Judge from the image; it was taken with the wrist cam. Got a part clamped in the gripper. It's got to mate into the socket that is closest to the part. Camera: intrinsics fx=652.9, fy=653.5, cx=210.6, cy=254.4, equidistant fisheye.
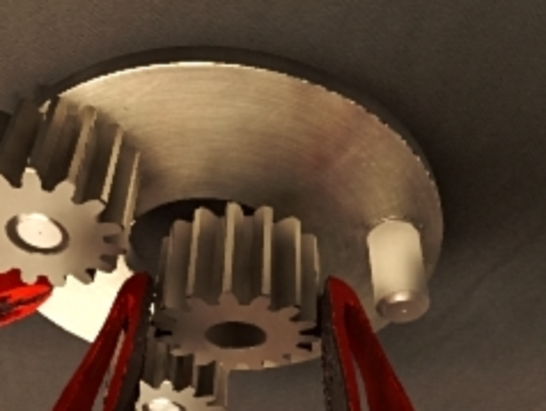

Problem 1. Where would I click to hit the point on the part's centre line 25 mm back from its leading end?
(236, 334)

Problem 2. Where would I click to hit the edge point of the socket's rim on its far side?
(207, 306)

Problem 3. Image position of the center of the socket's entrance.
(208, 258)

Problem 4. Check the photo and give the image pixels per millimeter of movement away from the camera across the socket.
2.1

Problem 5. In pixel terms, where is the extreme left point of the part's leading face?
(161, 246)

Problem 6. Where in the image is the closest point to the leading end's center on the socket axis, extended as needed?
(206, 281)

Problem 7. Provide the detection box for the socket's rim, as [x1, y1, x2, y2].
[123, 199, 294, 306]

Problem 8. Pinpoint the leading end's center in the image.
(240, 251)

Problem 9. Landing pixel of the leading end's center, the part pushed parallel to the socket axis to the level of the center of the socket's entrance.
(241, 227)

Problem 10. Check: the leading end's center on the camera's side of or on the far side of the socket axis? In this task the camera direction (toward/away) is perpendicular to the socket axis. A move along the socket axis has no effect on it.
Camera's side

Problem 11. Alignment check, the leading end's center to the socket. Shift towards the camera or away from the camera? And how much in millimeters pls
Away, 14.6 mm

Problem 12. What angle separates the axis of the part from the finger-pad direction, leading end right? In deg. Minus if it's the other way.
0

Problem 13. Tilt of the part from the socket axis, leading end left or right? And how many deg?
0°

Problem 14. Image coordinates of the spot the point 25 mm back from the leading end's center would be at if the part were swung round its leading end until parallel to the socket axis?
(237, 330)

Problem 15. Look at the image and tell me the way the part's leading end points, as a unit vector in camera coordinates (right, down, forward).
[0.07, -0.82, 0.56]

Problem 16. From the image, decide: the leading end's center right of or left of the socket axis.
Right

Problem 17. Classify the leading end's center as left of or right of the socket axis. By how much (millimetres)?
Right, 8.8 mm

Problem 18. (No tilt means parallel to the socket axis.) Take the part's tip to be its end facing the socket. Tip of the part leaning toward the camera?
Yes
